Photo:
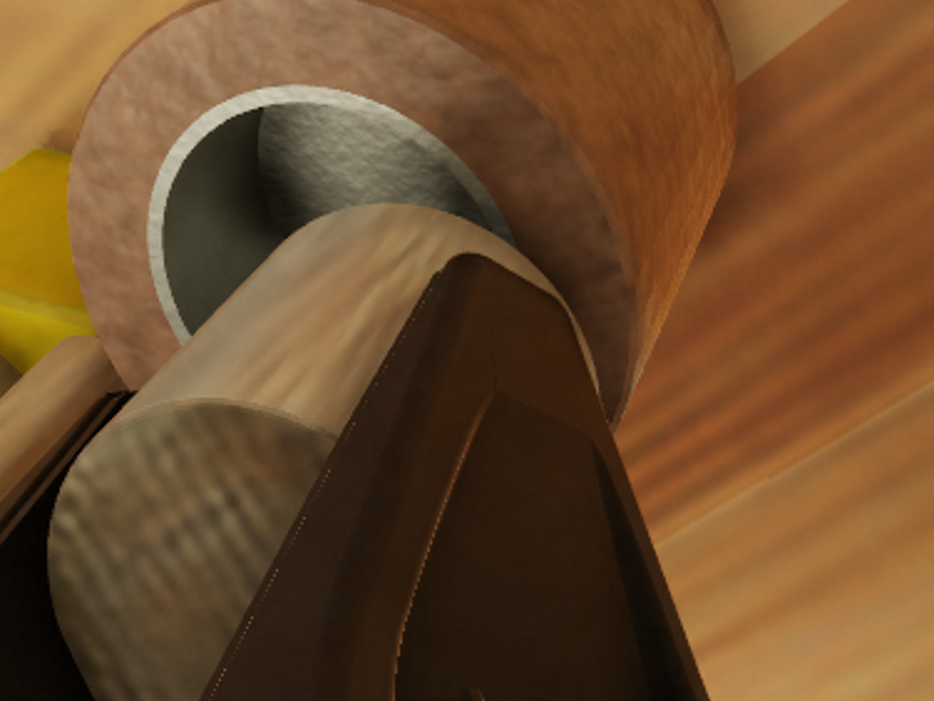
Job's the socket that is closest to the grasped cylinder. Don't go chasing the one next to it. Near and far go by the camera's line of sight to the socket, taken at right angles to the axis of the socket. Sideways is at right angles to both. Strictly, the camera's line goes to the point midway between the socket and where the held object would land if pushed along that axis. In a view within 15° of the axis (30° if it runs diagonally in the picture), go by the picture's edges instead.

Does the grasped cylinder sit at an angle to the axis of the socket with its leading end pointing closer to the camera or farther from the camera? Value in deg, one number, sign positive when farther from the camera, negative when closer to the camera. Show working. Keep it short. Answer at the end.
If it were straight, the grasped cylinder would be seen about 38° from end-on
It's seen about 34° from end-on
Its rear end leans 38 - 34 = 4° closer to the camera, so its leading end points farther from the camera
Answer: 4
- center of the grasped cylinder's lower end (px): (415, 378)
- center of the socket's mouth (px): (330, 280)
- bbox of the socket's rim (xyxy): [162, 102, 511, 449]
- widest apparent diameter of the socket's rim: 386 px
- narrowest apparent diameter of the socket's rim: 306 px
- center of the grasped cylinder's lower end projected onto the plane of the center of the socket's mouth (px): (430, 356)
